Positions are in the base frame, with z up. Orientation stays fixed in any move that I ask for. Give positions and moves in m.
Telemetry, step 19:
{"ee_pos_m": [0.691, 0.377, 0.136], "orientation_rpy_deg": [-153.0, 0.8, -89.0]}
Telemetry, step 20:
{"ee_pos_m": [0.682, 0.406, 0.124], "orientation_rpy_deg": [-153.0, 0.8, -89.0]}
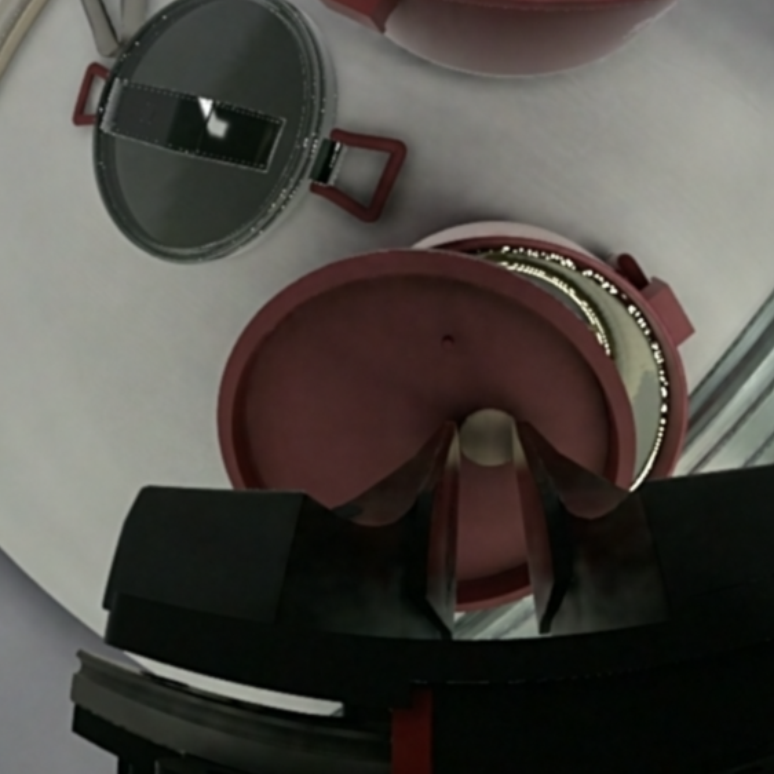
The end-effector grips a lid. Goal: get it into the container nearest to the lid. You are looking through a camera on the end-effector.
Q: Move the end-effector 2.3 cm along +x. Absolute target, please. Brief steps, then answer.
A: Now at [0.682, 0.406, 0.124]
Move by [0.023, 0.000, 0.000]
x: 0.682 + 0.023 = 0.705
y: 0.406 + 0.000 = 0.406
z: 0.124 + 0.000 = 0.124
So: [0.705, 0.406, 0.124]

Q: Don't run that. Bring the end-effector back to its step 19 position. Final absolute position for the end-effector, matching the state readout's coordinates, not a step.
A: [0.691, 0.377, 0.136]

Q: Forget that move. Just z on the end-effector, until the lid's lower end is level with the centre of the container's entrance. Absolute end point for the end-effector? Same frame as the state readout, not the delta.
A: [0.682, 0.406, 0.120]
